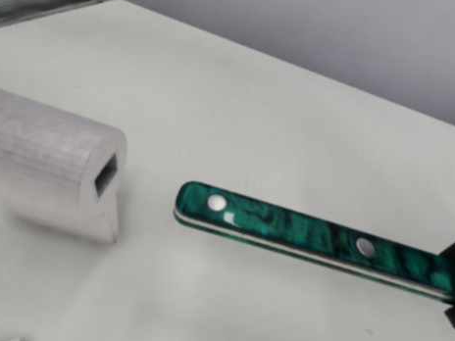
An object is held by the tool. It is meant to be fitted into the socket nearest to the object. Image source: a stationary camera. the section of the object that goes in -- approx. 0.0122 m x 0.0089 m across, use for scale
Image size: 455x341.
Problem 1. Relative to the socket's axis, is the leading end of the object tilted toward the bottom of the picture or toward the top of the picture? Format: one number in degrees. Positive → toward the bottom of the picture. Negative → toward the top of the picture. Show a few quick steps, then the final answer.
Leading end at (176, 199)
50 mm back along its center line: (330, 246)
If it were straight, that would be at (326, 247)
The difference has a component of 2.1 px toward the top of the picture
At about 3.19 px/mm, that's 2.1 / 3.19 = 0.7 mm
Its tail end leans asin(0.7 / 50) = 1° that way, so its leading end points toward the bottom of the picture
Answer: 1
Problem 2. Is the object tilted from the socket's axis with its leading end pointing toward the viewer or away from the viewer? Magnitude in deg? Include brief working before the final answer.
If it were straight, the object would be seen about 86° from end-on
It's seen about 84° from end-on
Its tail end leans 86 - 84 = 2° toward the viewer, so its leading end points away from the viewer
Answer: 2° away
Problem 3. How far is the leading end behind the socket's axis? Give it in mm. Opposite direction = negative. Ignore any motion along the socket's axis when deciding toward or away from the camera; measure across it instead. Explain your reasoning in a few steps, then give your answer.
Leading end at (176, 199), socket at (107, 175)
Gap along the axis ≈ 23.4 mm
Pushed straight in, it lands at (100, 174)
Its miss has a component of 6.4 px toward the viewer
Scale that way ≈ 1.28 px/mm
Offset = 6.4 / 1.28 = 5.0 mm
Answer: -5.0
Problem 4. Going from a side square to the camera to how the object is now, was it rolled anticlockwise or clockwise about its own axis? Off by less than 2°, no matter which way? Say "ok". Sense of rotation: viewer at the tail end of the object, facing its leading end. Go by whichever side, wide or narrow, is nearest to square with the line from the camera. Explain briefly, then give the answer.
Across its leading end, its midline runs from (171, 211) to (181, 187)
Square to the camera, that would run from (171, 214) to (181, 183)
So it's rolled about 34° clockwise
Answer: clockwise
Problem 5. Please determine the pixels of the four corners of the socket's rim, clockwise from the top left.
(115, 151), (117, 171), (98, 199), (94, 180)
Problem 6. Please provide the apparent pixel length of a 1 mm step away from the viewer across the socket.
1.2
